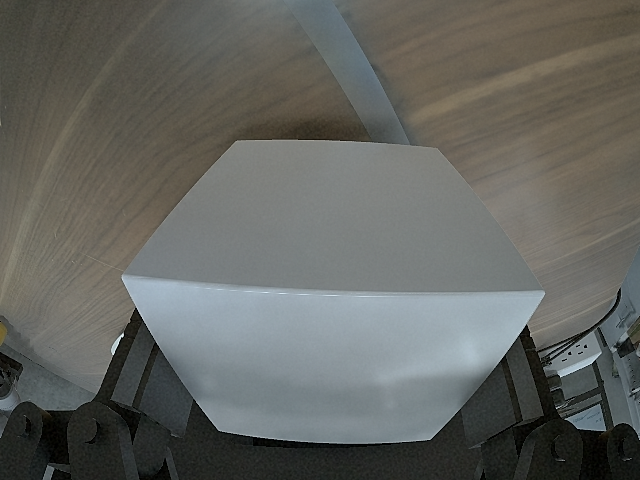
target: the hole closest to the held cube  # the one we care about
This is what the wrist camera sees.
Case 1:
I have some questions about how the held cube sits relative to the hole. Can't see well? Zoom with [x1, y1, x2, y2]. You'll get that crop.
[180, 90, 570, 480]
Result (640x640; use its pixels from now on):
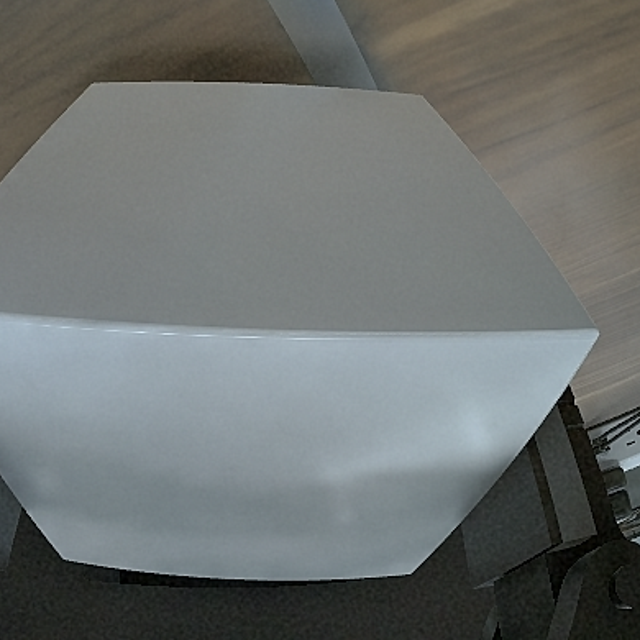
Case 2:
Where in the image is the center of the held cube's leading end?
(243, 436)
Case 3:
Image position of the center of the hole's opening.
(238, 446)
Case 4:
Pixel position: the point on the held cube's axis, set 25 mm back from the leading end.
(247, 361)
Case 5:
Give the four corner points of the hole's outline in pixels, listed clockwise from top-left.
(114, 329), (358, 325), (395, 575), (84, 579)
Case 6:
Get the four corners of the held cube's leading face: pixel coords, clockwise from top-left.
(125, 324), (369, 334), (411, 574), (62, 560)
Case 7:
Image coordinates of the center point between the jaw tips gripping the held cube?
(249, 345)
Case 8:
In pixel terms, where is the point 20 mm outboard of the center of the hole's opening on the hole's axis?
(238, 411)
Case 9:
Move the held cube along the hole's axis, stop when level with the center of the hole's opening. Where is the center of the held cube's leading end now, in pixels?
(243, 448)
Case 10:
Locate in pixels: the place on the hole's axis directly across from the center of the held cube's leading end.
(238, 434)
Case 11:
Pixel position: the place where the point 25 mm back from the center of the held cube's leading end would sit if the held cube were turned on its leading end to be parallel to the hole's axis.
(244, 384)
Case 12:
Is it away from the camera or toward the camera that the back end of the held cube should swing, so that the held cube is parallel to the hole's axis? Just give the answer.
Toward
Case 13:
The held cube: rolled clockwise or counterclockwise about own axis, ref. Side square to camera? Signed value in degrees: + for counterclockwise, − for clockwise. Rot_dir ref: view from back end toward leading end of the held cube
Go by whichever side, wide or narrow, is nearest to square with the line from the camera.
1
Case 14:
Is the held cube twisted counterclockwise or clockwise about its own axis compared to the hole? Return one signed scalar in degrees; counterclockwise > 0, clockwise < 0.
-3
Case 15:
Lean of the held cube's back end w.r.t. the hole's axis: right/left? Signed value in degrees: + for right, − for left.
1
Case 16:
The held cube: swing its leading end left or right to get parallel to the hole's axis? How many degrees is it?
Right, 1 degree
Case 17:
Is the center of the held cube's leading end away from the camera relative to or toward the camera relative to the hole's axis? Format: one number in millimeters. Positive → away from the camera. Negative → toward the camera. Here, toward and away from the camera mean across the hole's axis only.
0
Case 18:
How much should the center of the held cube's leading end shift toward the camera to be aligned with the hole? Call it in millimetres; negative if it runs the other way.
0
